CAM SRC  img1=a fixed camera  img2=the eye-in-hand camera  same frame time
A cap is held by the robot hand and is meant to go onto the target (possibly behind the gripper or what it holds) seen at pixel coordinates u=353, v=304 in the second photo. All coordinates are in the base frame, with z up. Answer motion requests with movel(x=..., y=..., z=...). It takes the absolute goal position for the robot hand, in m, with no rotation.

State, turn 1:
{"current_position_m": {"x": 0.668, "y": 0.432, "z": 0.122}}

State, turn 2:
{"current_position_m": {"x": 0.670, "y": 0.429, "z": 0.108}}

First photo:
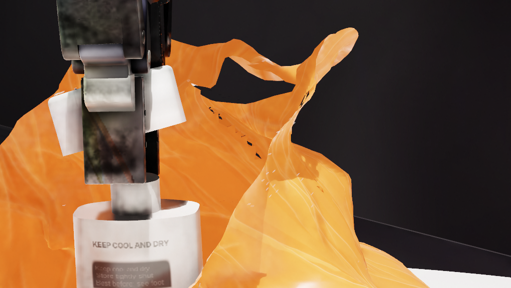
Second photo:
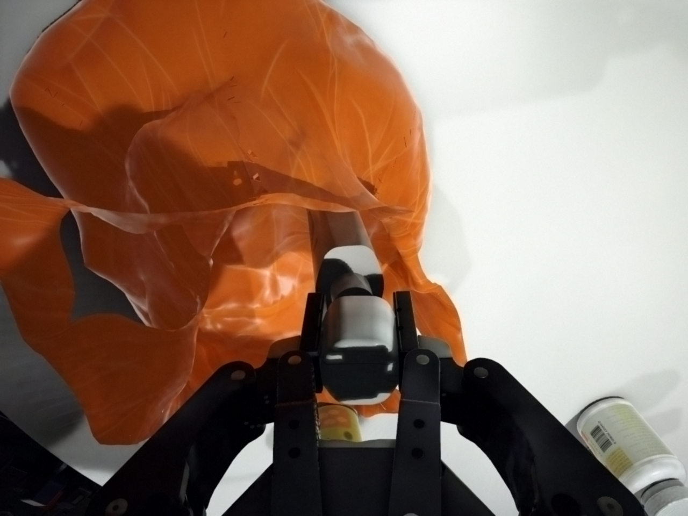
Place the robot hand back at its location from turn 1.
movel(x=0.668, y=0.432, z=0.122)
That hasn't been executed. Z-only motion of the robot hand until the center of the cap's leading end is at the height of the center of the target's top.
movel(x=0.670, y=0.429, z=0.093)
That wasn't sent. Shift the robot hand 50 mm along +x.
movel(x=0.720, y=0.429, z=0.108)
